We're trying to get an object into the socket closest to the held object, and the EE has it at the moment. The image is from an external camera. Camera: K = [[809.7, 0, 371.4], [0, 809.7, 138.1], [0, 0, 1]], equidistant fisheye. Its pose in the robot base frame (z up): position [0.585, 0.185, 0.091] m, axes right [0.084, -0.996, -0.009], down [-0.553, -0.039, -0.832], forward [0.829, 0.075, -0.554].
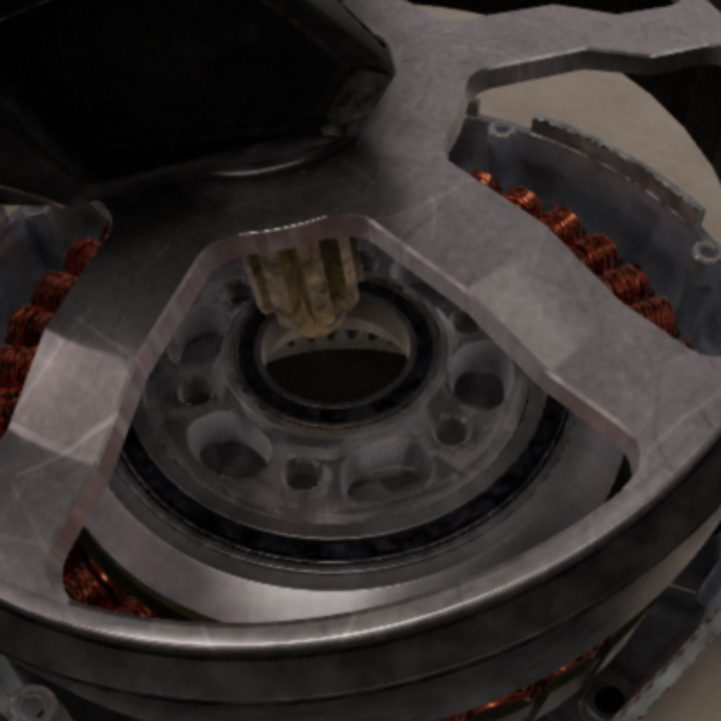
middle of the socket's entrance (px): x=335, y=344
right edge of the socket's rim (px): x=409, y=338
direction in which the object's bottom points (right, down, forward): [0.10, 0.76, 0.65]
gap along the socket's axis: 2.8 mm
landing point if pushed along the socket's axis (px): x=317, y=332
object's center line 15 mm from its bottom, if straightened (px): x=307, y=195
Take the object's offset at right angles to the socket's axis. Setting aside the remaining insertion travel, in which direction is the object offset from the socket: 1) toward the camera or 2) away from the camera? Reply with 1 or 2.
2
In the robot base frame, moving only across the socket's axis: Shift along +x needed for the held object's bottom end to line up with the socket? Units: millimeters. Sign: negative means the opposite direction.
-1.5
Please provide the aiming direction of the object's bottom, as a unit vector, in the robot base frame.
[0.13, -0.08, -0.99]
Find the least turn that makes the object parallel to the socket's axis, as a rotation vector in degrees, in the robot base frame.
[5, 7, 0]
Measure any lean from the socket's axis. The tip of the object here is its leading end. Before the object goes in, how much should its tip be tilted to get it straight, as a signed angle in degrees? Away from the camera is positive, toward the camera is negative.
-6°
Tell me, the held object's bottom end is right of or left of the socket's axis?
left
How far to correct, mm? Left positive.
-1.7 mm
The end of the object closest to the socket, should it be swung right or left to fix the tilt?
It should be swung left.
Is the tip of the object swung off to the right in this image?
Yes.
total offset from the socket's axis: 2.5 mm
